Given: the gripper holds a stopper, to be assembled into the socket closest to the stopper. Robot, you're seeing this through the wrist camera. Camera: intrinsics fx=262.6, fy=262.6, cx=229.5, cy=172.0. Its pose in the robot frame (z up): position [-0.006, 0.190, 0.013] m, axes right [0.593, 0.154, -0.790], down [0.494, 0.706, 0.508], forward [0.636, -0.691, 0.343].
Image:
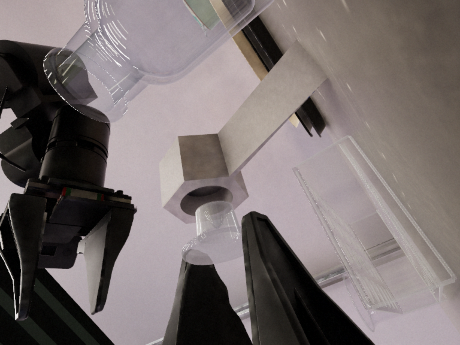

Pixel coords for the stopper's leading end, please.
(214,210)

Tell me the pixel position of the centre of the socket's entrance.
(207,202)

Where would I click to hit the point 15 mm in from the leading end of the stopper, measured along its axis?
(219,236)

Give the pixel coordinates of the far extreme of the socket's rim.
(210,215)

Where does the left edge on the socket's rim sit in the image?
(180,207)

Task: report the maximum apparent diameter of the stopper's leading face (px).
38

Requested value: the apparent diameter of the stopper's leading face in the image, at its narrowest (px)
17

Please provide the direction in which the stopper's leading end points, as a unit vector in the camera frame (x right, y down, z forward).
[-0.22, -0.80, 0.55]

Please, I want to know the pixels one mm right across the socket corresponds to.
1.9

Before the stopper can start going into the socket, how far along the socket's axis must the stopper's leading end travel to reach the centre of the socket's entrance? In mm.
3.1 mm

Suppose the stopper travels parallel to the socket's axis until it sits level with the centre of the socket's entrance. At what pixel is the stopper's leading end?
(213,205)

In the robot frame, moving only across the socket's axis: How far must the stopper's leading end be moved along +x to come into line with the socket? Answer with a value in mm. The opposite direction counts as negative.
-5.0

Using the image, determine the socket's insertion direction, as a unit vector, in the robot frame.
[-0.11, -0.99, 0.00]

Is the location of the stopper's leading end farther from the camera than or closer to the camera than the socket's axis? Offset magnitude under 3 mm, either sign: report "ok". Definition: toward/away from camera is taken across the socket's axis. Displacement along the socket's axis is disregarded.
farther

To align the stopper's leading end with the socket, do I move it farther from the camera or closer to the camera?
closer

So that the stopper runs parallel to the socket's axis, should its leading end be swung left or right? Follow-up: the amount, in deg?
0°

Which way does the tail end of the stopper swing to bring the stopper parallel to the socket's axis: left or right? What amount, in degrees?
0°

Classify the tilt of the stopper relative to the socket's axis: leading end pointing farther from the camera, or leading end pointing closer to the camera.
closer

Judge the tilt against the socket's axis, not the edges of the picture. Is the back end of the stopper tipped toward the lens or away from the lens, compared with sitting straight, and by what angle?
Away from the lens, 5°

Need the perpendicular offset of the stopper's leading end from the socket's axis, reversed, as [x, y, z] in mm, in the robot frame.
[-5.0, 0.5, 0.1]
